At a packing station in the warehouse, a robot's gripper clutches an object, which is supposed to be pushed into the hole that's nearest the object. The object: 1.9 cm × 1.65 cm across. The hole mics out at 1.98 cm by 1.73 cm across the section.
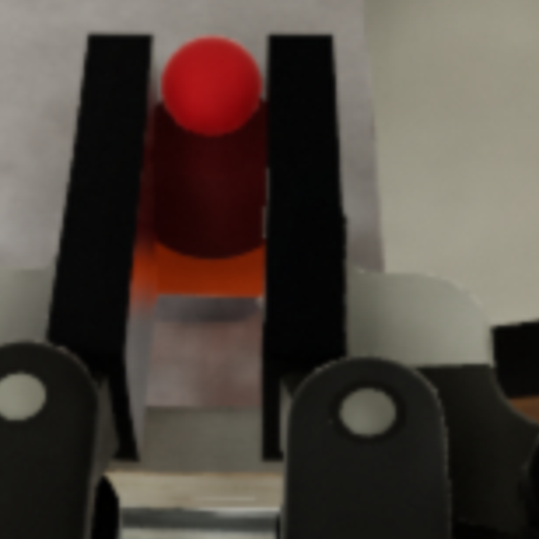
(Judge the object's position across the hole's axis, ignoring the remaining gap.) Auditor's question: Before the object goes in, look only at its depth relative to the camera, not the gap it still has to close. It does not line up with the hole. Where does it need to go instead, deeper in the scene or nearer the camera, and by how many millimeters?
Deeper in the scene, 8.3 mm
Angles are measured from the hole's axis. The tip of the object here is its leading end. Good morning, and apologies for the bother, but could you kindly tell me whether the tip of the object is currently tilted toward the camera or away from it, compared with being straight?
Toward
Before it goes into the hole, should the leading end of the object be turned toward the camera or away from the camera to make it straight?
away
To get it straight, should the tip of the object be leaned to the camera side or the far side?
Lean it 13° to the far side.
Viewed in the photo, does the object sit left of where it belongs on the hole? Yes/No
No
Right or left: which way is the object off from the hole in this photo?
It's off to the right.
